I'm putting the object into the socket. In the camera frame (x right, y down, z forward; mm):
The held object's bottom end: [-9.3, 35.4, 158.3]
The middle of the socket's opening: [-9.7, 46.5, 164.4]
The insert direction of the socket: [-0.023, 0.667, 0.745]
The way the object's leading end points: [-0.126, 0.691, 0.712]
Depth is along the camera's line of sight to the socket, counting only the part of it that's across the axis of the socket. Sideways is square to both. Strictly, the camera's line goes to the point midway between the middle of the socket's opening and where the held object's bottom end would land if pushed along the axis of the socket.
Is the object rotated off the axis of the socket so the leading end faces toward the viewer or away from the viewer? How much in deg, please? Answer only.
Toward, 2°

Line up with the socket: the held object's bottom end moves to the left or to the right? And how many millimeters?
Left, 0.5 mm

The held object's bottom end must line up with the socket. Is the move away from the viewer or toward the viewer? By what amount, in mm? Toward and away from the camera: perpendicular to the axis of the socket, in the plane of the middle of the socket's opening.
Toward, 4.1 mm

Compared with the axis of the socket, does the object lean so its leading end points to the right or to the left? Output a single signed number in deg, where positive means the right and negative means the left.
-6
